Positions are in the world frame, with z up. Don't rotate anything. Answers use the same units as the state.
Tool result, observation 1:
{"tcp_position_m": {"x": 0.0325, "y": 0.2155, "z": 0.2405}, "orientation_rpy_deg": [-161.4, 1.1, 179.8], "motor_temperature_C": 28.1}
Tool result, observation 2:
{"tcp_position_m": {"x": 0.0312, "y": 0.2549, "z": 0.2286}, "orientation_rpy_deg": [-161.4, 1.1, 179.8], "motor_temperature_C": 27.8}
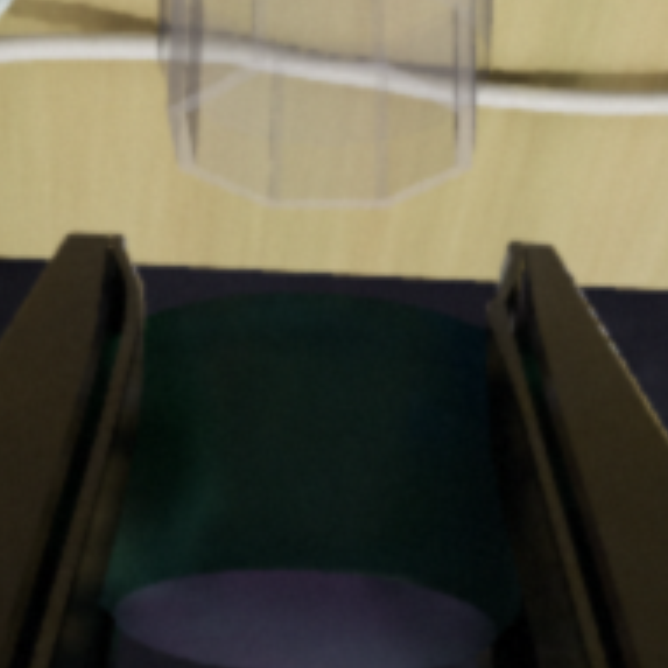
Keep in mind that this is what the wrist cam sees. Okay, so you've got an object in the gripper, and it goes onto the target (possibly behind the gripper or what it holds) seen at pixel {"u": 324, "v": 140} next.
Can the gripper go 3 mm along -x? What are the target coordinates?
{"x": 0.0282, "y": 0.2549, "z": 0.2286}
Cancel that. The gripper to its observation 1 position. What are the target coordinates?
{"x": 0.0325, "y": 0.2155, "z": 0.2405}
